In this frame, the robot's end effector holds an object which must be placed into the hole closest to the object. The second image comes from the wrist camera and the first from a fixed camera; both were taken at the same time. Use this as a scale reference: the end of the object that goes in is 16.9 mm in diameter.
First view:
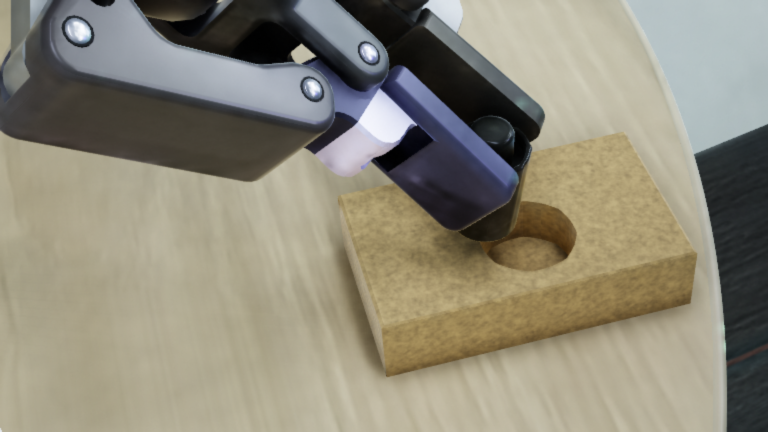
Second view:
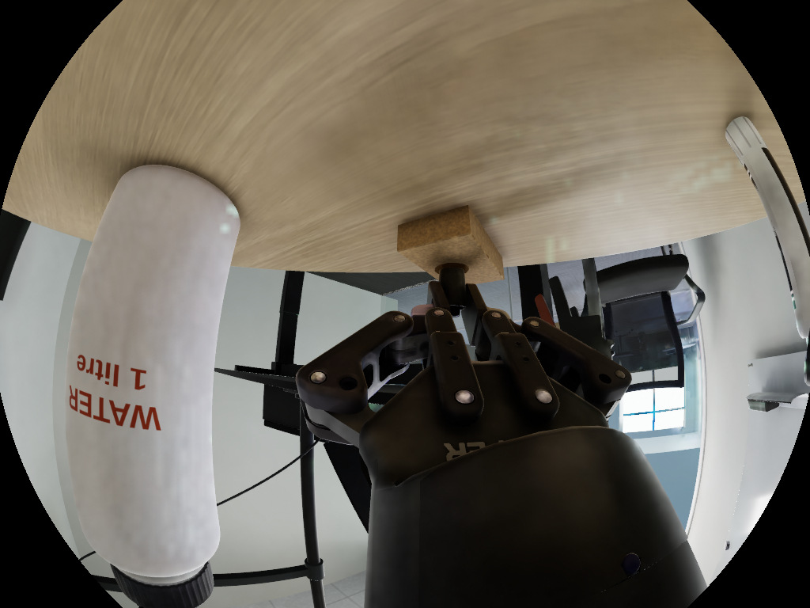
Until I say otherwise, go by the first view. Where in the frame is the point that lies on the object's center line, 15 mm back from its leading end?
[487, 172]
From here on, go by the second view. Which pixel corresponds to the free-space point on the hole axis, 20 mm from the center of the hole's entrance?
[452, 298]
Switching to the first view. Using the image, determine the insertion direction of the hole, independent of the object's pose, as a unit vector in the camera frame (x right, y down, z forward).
[0.07, 0.71, 0.70]
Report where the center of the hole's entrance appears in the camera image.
[527, 235]
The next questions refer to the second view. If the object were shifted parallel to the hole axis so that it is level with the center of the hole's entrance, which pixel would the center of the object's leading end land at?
[451, 263]
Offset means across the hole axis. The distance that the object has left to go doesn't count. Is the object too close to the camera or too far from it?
Too close
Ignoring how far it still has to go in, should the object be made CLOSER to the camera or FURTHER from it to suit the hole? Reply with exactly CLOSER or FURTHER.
FURTHER
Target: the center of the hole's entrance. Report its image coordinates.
[451, 269]
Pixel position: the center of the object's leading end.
[451, 270]
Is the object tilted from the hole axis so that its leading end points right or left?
right
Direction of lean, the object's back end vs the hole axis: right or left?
left
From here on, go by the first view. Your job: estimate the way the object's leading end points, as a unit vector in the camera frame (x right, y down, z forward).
[-0.01, 0.68, 0.74]
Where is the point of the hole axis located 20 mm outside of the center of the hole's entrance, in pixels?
[527, 173]
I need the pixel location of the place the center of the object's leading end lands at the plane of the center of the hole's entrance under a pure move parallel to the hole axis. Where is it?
[483, 232]
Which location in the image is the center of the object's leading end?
[483, 217]
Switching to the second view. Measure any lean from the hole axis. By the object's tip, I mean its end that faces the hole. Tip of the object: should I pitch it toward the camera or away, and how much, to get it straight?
Away, 5°
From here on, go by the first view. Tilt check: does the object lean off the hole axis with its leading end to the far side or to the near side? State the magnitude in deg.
far side, 2°
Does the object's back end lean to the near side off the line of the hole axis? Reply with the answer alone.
yes
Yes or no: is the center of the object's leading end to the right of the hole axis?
no
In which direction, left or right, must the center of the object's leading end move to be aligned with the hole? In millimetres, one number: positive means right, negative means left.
10.3
